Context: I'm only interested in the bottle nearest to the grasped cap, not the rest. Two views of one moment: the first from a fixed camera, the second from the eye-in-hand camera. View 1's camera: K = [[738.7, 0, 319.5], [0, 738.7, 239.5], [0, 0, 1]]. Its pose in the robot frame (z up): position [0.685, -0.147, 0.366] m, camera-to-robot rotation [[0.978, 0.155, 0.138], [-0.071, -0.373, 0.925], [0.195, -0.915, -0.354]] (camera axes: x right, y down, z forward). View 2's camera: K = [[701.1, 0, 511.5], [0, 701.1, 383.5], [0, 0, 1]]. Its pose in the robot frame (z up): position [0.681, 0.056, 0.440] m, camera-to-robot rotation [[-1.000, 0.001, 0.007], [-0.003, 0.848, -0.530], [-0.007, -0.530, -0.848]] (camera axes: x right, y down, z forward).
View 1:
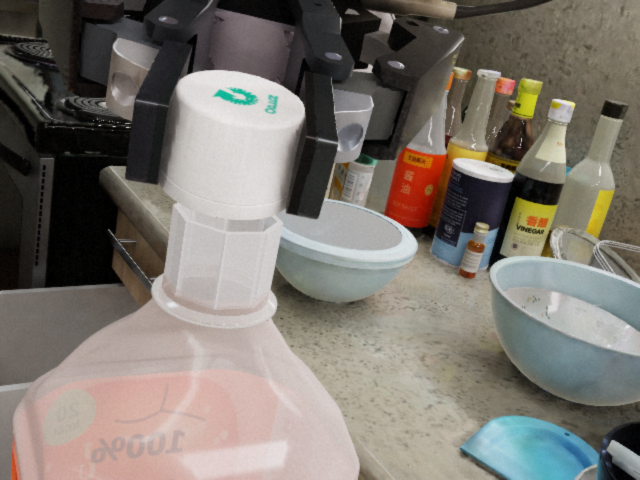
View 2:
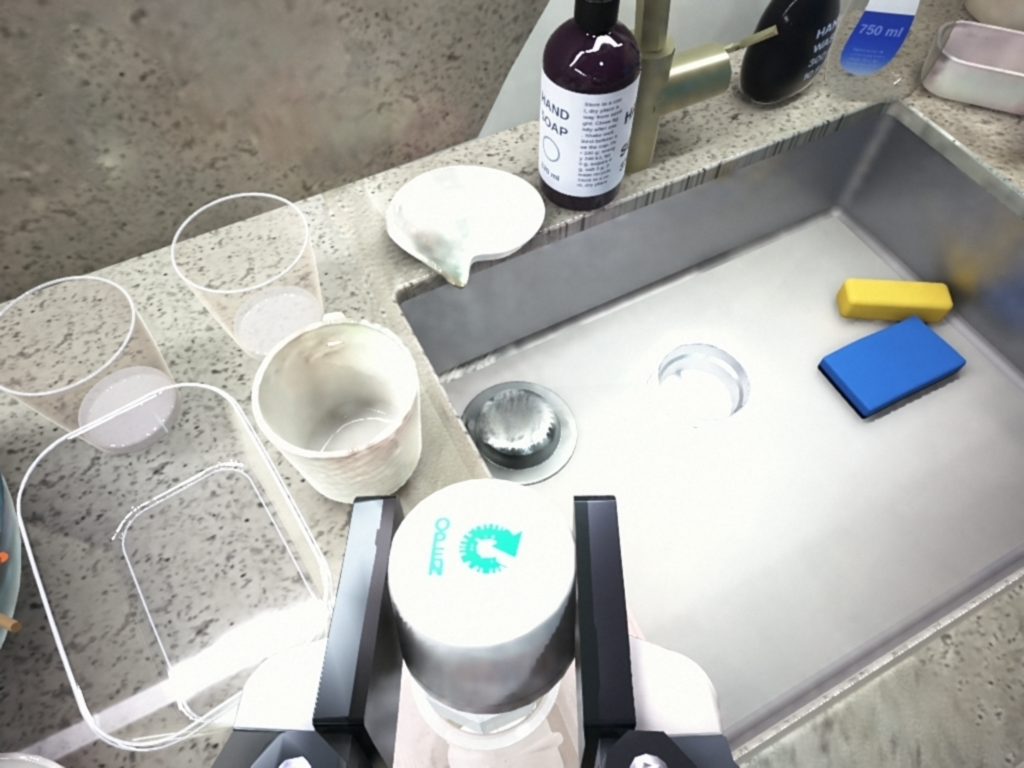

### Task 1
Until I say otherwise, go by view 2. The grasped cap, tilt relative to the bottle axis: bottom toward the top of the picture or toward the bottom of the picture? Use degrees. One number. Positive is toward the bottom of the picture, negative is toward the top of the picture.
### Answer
+12
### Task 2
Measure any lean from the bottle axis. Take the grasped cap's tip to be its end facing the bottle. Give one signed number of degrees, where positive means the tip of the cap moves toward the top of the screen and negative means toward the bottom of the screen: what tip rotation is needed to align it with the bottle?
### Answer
12
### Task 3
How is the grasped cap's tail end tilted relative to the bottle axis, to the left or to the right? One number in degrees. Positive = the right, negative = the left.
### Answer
-1
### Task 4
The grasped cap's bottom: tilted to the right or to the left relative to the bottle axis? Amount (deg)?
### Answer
Right, 1°
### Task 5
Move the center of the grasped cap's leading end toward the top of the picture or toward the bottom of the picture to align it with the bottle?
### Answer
Down
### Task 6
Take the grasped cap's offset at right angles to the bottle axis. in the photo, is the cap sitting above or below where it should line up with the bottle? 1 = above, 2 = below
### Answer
1
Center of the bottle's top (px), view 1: (228, 213)
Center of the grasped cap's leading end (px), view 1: (225, 183)
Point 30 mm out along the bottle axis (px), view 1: (247, 95)
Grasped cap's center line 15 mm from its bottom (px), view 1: (236, 128)
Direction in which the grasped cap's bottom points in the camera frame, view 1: [-0.23, 0.82, 0.53]
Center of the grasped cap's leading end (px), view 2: (490, 621)
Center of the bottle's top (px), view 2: (481, 643)
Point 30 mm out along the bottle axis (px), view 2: (472, 600)
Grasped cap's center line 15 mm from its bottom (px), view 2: (485, 580)
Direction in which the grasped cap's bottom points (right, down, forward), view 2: [0.03, 0.69, 0.72]
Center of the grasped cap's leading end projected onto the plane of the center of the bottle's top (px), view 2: (491, 631)
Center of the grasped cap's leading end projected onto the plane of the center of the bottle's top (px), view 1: (220, 215)
